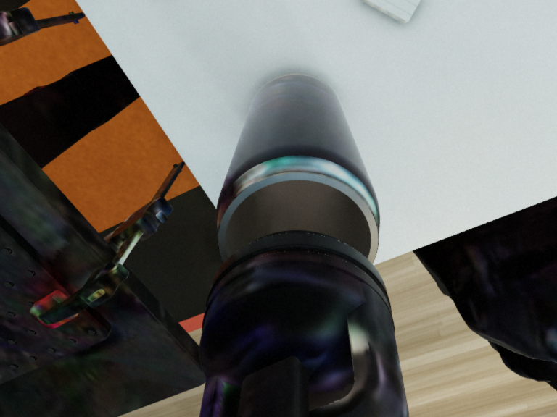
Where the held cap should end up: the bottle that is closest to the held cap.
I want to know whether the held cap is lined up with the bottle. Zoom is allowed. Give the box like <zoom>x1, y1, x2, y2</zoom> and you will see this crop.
<zoom>190, 100, 480, 390</zoom>
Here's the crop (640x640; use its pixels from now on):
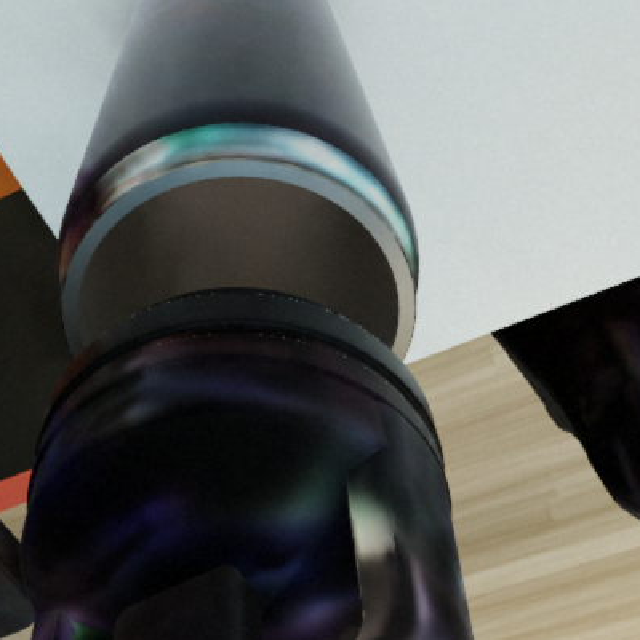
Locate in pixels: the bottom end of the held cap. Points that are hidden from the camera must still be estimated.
x=237, y=432
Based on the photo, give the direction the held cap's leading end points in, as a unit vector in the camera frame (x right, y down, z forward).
[0.05, -0.47, 0.88]
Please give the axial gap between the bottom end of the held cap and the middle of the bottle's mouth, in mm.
21.5
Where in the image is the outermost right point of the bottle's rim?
x=400, y=319
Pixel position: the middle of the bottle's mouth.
x=237, y=321
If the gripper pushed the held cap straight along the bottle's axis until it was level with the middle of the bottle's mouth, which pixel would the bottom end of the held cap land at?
x=236, y=368
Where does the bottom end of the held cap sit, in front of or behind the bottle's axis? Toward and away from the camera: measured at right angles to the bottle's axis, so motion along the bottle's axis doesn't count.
behind
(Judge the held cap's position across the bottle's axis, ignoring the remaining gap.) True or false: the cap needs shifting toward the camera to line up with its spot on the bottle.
True
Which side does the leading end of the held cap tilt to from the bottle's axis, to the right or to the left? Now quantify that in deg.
1° right
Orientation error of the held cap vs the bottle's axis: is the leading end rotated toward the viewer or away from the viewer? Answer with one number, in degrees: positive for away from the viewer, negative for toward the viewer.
1
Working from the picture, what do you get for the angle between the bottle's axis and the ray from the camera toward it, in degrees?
34
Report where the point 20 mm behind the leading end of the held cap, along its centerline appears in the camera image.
x=236, y=503
